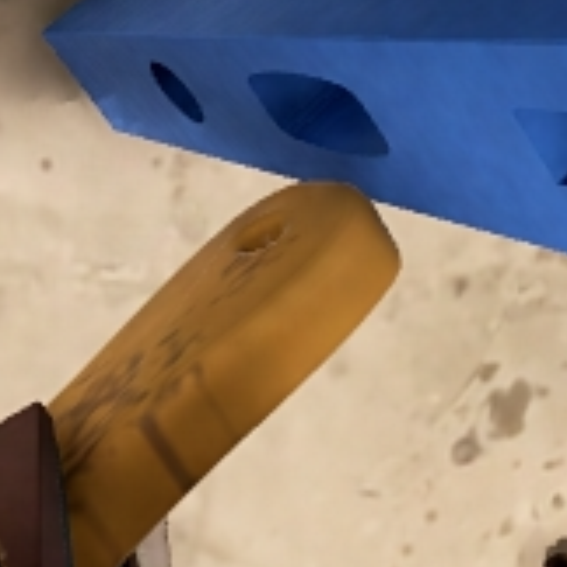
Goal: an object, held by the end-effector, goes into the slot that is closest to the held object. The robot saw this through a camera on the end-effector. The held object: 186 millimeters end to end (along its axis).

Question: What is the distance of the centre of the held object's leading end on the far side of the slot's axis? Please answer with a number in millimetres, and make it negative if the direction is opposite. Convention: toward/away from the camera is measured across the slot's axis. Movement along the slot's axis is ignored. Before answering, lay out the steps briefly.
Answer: Leading end at (344, 212), slot at (313, 112)
Gap along the axis ≈ 6.3 mm
Pushed straight in, it lands at (369, 189)
Its miss has a component of 11.8 px to the far side
Scale that way ≈ 1.96 px/mm
Offset = 11.8 / 1.96 = 6.0 mm
Final answer: 6.0
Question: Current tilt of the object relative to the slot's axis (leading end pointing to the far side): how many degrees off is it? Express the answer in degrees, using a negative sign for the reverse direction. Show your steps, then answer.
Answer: If it were straight, the object would be seen about 72° from end-on
It's seen about 57° from end-on
Its rear end leans 72 - 57 = 15° to the near side, so its leading end points to the far side
Final answer: 15
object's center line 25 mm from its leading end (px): (254, 303)
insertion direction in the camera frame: [0.76, -0.64, 0.15]
